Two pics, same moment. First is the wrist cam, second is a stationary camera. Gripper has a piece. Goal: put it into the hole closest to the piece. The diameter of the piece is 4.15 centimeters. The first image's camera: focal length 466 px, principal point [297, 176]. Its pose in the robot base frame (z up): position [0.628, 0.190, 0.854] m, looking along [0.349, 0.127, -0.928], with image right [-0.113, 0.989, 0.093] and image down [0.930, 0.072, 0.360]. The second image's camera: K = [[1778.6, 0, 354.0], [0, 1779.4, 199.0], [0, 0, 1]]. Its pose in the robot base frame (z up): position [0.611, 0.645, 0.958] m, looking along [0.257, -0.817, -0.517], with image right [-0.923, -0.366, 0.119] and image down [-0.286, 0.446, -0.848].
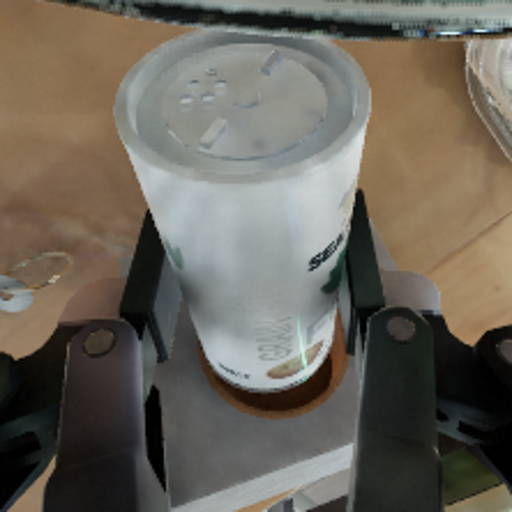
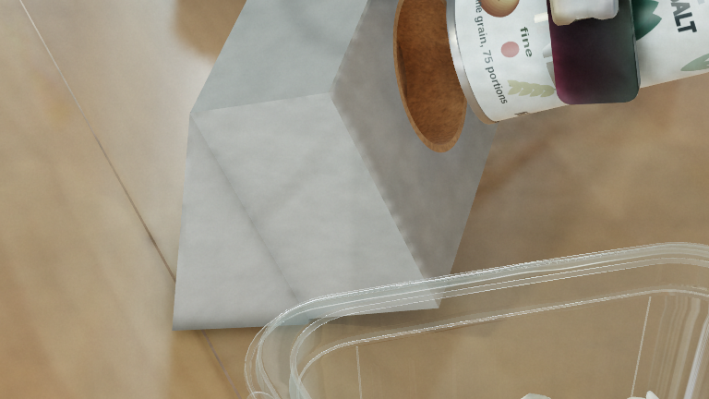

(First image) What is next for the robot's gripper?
Swing the piece's rear end 7.1 deg right and 4.2 deg farther from the camera, pivoting on its leading end. Shift the piece 3.5 mm right. Then push it straight in.
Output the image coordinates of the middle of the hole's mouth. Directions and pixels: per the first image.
[275, 337]
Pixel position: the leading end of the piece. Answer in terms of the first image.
[267, 322]
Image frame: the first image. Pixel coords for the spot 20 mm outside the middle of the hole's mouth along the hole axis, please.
[282, 308]
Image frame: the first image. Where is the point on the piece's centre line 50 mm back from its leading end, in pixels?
[258, 230]
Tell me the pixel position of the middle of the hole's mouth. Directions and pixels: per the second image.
[431, 65]
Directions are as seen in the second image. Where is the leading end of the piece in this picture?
[472, 53]
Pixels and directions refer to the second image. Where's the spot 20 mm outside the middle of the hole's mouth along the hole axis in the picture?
[496, 56]
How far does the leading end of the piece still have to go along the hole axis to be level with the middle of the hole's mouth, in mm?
11.5 mm
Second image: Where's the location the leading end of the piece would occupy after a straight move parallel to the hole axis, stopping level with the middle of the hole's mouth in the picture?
[435, 59]
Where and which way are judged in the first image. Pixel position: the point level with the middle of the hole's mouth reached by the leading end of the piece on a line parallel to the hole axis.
[264, 339]
